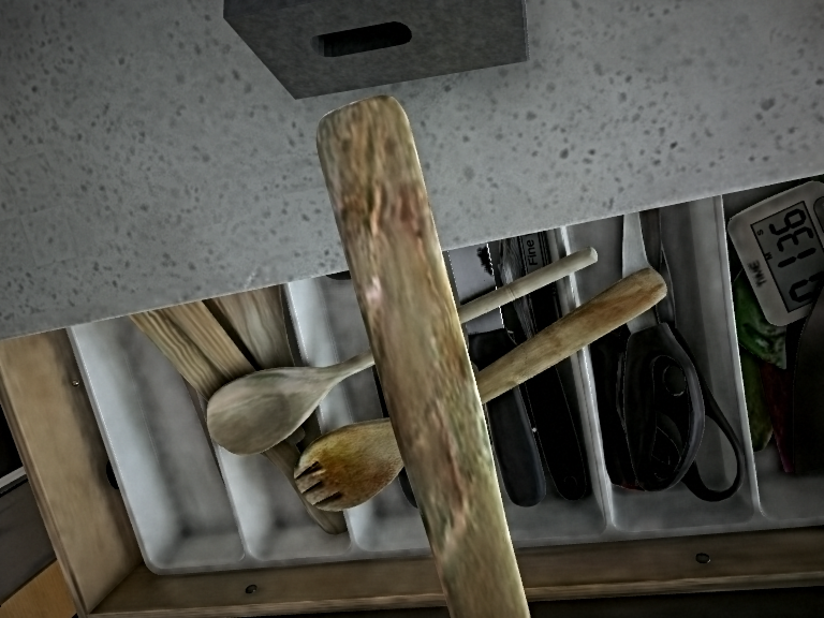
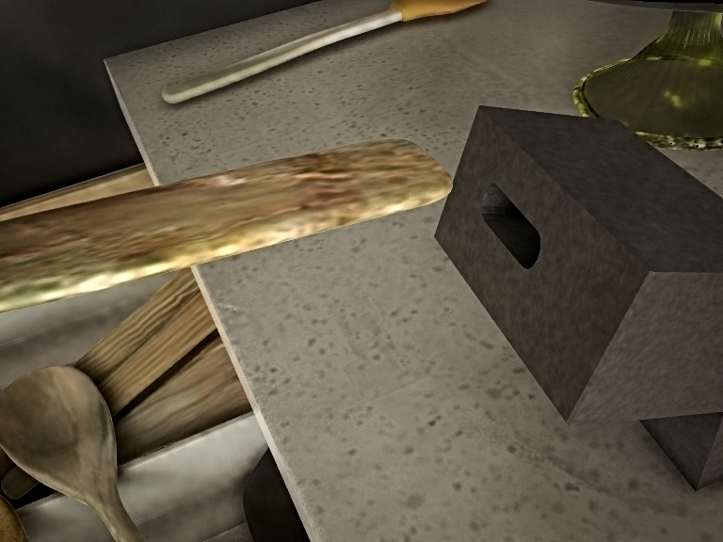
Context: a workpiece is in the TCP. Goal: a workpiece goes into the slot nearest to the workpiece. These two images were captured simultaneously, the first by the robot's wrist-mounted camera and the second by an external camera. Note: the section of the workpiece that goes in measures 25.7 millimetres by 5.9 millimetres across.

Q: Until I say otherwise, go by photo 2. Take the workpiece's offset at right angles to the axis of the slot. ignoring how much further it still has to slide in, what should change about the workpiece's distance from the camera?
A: make it farther
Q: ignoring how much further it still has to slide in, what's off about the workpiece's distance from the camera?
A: it's too close
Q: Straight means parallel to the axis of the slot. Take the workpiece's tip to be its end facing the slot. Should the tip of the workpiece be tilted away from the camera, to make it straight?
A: No
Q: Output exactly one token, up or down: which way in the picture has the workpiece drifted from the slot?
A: up
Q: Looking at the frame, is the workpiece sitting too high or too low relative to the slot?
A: Too high
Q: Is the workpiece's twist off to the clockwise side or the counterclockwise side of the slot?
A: clockwise
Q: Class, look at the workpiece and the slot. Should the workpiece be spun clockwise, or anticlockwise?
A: anticlockwise
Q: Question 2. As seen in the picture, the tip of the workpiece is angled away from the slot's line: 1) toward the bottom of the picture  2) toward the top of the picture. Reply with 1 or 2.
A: 2
